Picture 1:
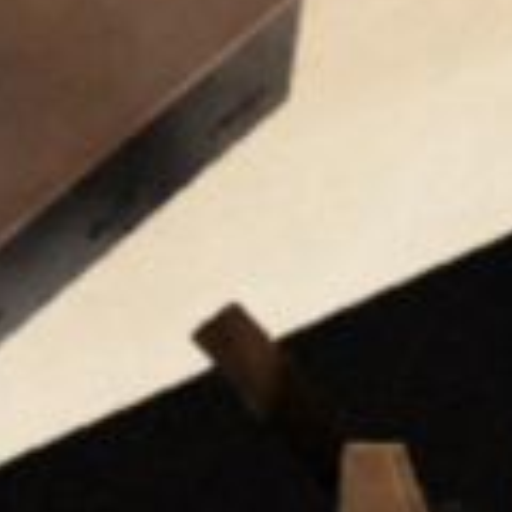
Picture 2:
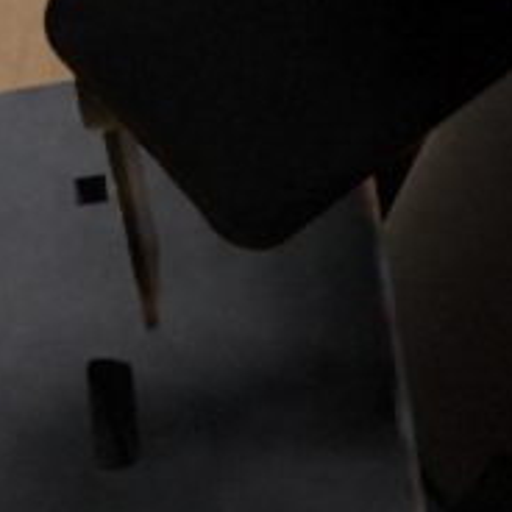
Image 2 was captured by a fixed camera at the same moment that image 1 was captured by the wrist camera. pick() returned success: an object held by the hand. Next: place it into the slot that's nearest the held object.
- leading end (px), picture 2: [153, 290]
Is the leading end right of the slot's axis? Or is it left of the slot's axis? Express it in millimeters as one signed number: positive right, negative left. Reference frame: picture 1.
-0.2
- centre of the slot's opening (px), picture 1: [118, 212]
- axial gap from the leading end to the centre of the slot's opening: 19.9 mm
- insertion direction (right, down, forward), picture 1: [-0.67, -0.72, 0.18]
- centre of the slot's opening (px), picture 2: [113, 413]
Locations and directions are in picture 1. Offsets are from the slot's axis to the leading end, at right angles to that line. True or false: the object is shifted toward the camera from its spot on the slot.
True
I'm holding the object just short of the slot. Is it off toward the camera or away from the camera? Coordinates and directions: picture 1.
It's off toward the camera.
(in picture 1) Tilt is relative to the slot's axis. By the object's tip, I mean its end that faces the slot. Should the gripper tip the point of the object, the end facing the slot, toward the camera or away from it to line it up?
Toward the camera
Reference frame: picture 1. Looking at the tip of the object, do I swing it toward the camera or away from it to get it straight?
Toward
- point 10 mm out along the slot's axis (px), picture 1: [167, 266]
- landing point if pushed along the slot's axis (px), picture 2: [187, 389]
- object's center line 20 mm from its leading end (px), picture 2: [130, 170]
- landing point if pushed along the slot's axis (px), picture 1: [108, 204]
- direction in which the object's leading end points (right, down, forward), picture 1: [-0.66, -0.71, 0.24]
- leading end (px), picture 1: [210, 315]
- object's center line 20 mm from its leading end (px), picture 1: [316, 430]
